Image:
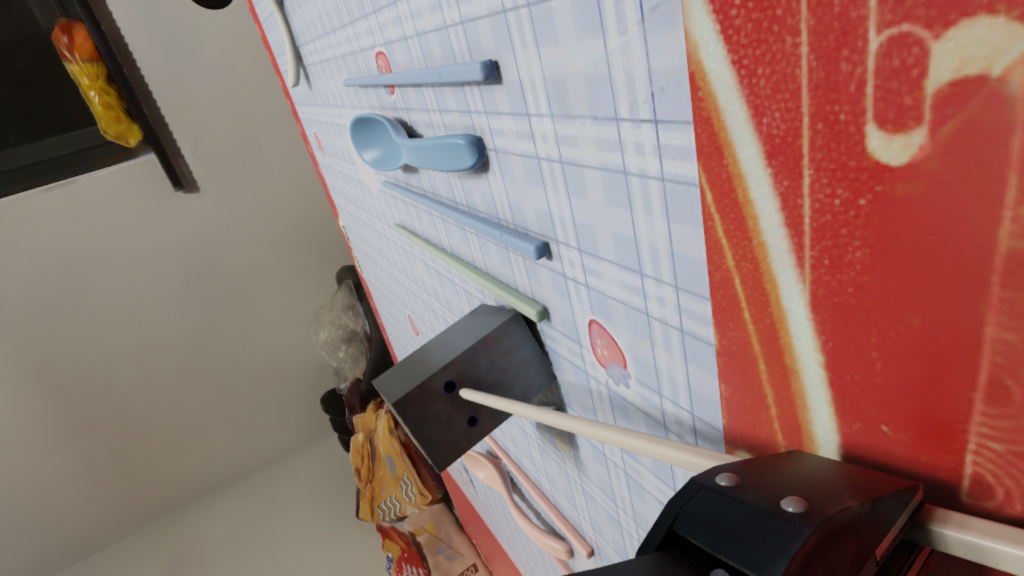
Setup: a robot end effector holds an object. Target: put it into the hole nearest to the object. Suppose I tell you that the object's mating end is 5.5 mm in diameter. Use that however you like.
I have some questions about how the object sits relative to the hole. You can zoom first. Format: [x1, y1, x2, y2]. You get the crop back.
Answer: [410, 350, 510, 450]
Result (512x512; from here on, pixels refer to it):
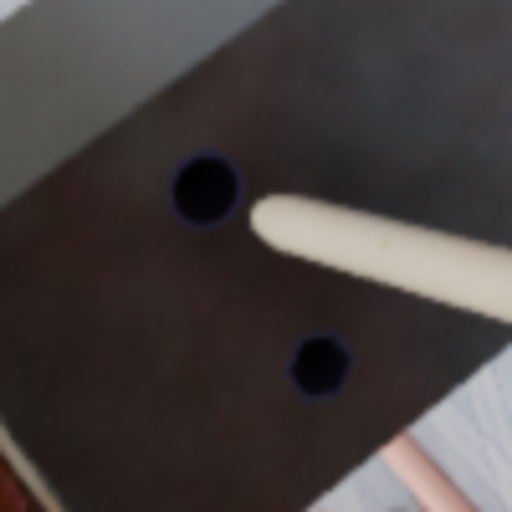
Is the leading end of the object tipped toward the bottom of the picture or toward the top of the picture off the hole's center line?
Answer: Down
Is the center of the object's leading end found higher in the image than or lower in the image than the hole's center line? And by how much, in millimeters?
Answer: 1.2 mm lower
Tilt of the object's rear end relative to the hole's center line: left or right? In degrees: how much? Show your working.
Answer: Leading end at (258,213)
30 mm back along its center line: (440,265)
If it were straight, that would be at (374,293)
The difference has a component of 69.8 px right
At about 11.08 px/mm, that's 69.8 / 11.08 = 6.3 mm
Its rear end leans asin(6.3 / 30) = 12° that way, so its leading end points left
Answer: 12 degrees right
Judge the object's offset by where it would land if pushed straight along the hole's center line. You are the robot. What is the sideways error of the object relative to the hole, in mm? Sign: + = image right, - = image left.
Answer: +3.2 mm
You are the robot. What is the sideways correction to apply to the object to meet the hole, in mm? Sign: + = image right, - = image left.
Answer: -3.2 mm
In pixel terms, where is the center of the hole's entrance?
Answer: (205,190)
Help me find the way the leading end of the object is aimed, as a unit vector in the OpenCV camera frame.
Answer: [-0.59, 0.00, 0.81]
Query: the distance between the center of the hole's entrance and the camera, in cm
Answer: 27.3 cm
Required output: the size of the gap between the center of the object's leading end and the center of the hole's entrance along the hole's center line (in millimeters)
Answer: 6.0
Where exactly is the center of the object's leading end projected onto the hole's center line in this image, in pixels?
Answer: (225,203)
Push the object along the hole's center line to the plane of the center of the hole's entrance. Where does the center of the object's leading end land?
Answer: (238,199)
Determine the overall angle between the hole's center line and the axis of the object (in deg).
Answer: 12
